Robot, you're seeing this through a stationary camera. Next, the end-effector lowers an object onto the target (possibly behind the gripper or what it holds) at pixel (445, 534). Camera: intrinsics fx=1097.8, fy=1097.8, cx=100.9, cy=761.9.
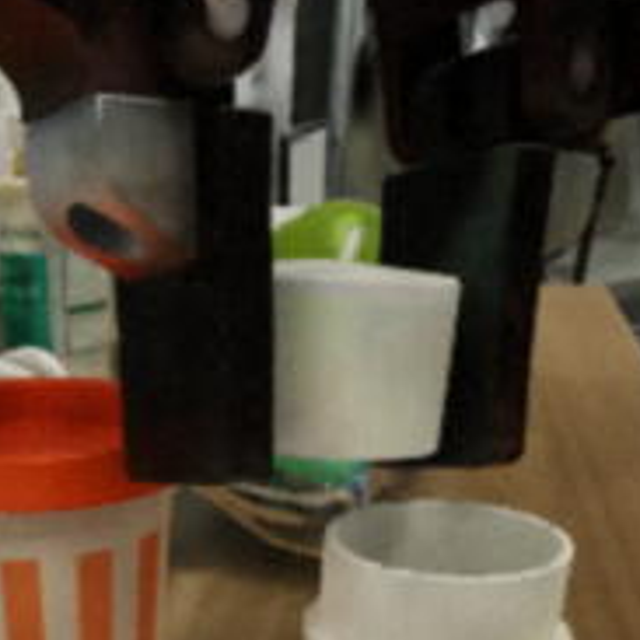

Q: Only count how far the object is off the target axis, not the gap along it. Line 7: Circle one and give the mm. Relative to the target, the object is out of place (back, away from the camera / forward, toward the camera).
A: Back, away from the camera, 5.9 mm
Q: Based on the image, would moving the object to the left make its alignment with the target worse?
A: Yes
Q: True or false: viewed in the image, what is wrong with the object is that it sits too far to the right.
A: False
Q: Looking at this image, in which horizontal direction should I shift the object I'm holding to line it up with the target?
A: To the right.
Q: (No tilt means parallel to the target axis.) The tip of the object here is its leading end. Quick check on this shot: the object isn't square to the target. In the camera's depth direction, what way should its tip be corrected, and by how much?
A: Away from the camera, 7°
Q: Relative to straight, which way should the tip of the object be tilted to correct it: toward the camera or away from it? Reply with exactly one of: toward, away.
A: away
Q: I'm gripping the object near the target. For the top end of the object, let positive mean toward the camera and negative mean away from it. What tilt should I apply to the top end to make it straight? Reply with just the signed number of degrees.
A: 7
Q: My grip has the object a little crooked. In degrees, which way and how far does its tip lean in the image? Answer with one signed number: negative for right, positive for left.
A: 3°
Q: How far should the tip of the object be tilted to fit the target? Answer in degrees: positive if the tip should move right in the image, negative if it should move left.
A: +3°
